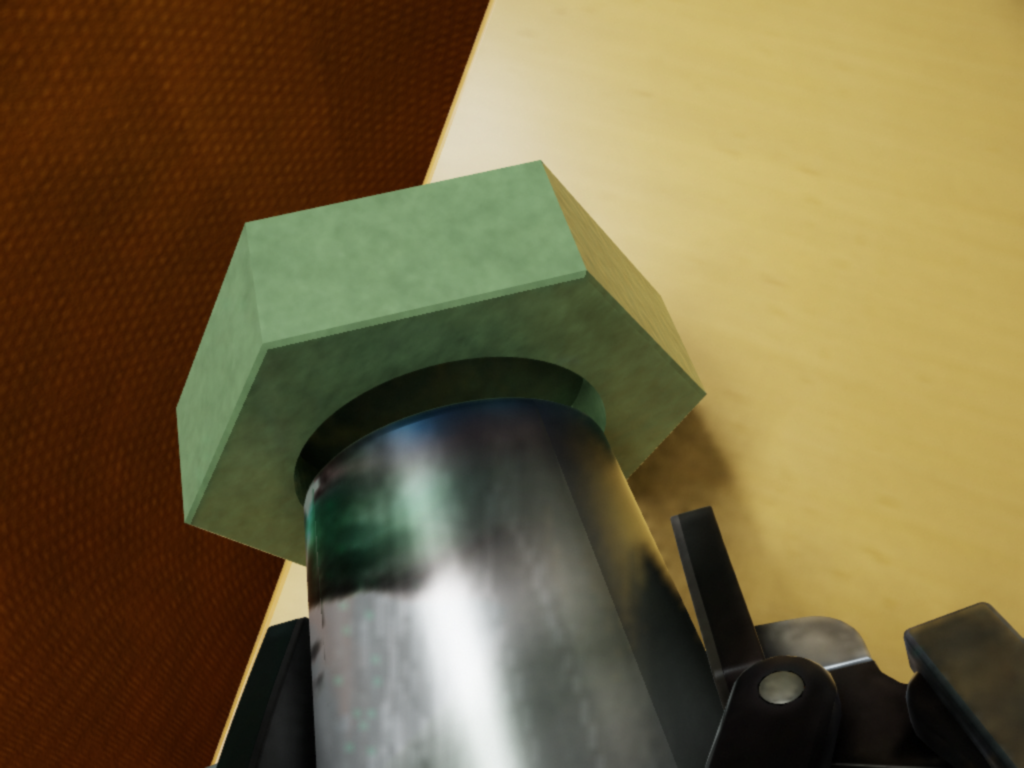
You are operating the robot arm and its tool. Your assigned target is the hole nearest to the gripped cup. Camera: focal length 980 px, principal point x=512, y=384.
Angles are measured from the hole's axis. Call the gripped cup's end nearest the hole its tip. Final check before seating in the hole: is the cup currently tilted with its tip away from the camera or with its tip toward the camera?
It is tilted with its tip 6° toward the camera.
